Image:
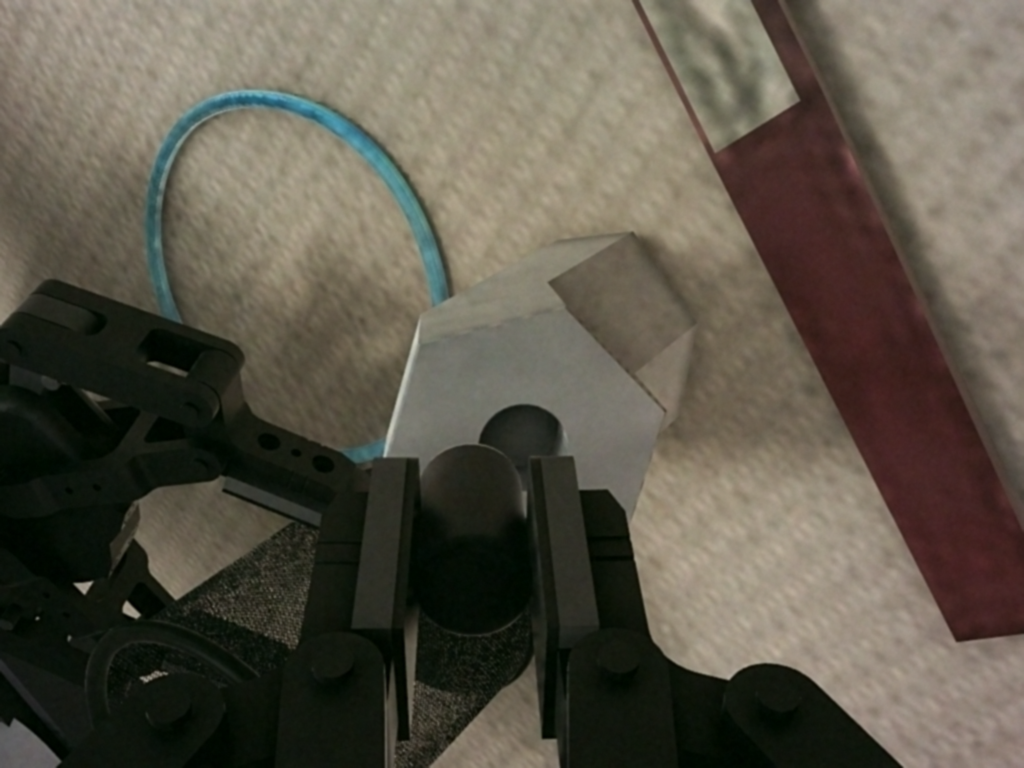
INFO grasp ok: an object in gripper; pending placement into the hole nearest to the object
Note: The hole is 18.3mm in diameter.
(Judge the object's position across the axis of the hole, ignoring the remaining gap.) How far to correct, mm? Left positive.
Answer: -12 mm

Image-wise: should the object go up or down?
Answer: Down

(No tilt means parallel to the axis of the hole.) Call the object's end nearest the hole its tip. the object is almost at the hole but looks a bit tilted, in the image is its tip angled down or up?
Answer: its tip is angled up.

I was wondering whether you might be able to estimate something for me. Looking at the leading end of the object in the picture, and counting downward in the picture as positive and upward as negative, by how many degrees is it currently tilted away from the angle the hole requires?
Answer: -13°

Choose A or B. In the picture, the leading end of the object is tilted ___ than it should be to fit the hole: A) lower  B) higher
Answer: B
